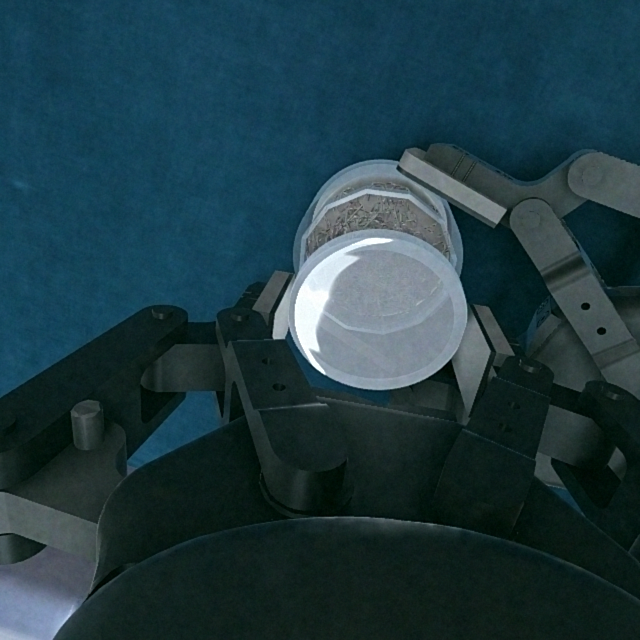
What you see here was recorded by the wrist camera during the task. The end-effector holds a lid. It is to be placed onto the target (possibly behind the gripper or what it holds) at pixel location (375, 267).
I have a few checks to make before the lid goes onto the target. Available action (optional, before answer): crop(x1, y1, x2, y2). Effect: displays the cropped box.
crop(230, 110, 580, 460)
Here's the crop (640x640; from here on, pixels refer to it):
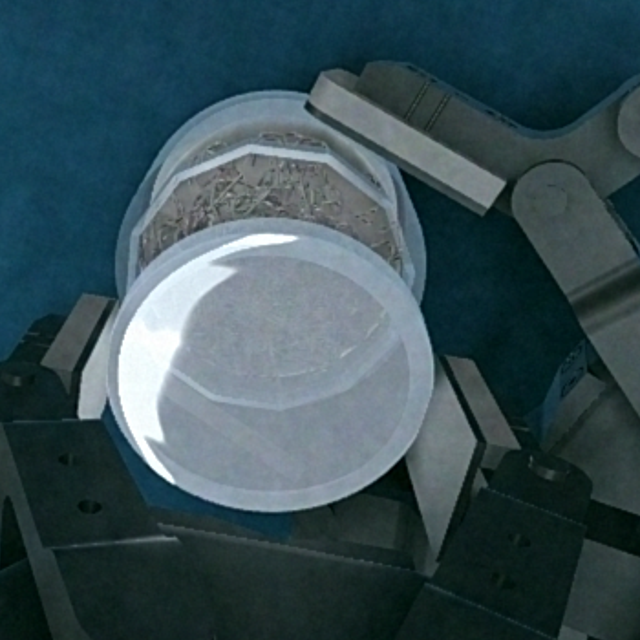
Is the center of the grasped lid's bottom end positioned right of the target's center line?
yes
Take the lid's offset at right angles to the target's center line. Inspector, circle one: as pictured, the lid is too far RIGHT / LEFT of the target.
Right
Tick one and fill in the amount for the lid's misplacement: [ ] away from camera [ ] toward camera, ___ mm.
Away from camera, 15 mm
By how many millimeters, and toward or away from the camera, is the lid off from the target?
15 mm away from the camera.
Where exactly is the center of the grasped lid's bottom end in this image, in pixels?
[266, 367]
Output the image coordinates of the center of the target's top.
[266, 288]
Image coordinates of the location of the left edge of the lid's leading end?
[111, 357]
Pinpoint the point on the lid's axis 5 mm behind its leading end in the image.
[265, 380]
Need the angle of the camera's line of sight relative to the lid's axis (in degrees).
30°
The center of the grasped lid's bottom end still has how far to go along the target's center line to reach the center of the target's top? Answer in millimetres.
4 mm
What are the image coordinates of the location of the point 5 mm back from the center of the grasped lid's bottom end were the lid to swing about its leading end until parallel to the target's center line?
[265, 380]
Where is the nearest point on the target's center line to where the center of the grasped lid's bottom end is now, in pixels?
[265, 297]
